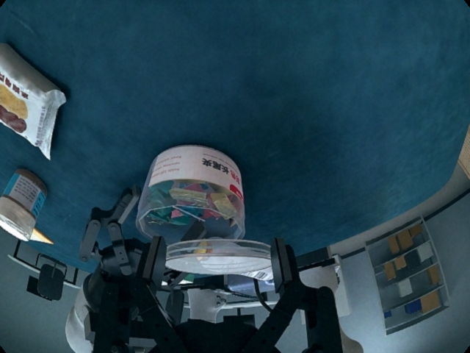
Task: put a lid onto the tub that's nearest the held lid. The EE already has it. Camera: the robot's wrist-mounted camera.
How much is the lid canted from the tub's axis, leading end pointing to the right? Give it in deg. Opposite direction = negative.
-1

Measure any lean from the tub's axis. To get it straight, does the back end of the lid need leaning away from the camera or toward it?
Toward the camera

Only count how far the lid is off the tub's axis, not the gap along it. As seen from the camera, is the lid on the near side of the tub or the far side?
far

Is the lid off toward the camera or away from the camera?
away from the camera

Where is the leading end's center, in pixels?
(218, 254)

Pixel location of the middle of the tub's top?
(190, 232)

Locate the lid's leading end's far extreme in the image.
(215, 264)

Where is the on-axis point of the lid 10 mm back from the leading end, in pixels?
(219, 265)

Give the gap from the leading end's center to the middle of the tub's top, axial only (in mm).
15

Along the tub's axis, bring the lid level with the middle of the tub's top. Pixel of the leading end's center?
(218, 239)

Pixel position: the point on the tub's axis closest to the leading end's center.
(188, 248)

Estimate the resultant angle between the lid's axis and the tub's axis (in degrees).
5
